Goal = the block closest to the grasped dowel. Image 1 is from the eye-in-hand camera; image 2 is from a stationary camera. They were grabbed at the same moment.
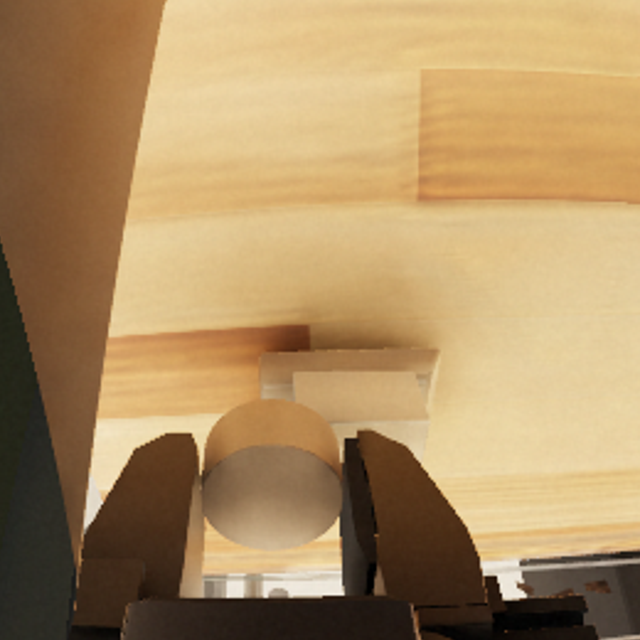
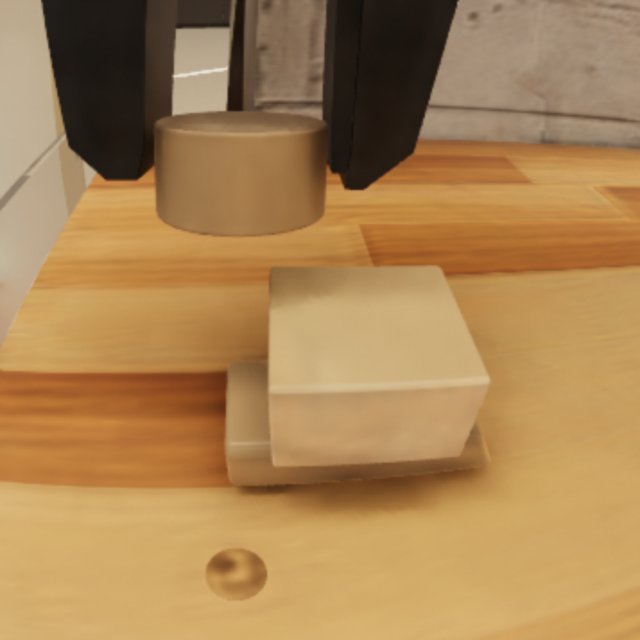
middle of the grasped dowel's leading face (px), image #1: (271, 452)
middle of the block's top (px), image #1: (358, 466)
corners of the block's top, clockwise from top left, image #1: (293, 422), (432, 421), (413, 505), (292, 506)
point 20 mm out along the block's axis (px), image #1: (364, 540)
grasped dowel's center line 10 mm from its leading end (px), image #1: (272, 486)
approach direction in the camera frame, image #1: [0.05, -0.75, 0.66]
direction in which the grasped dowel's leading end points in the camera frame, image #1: [0.05, -0.62, 0.78]
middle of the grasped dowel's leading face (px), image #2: (240, 210)
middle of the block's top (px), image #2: (368, 317)
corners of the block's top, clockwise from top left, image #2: (269, 263), (441, 263), (494, 380), (266, 390)
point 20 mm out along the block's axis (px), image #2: (380, 192)
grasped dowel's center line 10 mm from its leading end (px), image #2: (241, 148)
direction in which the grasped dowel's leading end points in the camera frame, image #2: [-0.07, 0.95, 0.30]
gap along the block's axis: 9.3 mm
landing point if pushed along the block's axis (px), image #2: (242, 260)
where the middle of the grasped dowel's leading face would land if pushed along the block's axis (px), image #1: (271, 419)

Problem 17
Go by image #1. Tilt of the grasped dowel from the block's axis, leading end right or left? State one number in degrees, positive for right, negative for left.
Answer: -1

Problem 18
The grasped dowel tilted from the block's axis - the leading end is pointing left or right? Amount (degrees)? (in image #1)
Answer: 1 deg left

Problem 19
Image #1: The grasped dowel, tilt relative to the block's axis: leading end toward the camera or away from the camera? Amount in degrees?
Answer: 10 deg away

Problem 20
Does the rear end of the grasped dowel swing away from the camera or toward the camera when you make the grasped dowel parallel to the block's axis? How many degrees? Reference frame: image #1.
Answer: 10 deg away

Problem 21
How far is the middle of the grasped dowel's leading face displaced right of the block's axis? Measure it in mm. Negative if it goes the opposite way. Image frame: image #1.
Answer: -18.2

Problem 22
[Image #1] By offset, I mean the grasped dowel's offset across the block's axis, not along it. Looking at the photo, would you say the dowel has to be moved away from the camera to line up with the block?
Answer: Yes

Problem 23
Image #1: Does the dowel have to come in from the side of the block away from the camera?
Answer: No

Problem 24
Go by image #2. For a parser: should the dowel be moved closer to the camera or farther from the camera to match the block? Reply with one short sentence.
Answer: It should be moved closer to the camera.
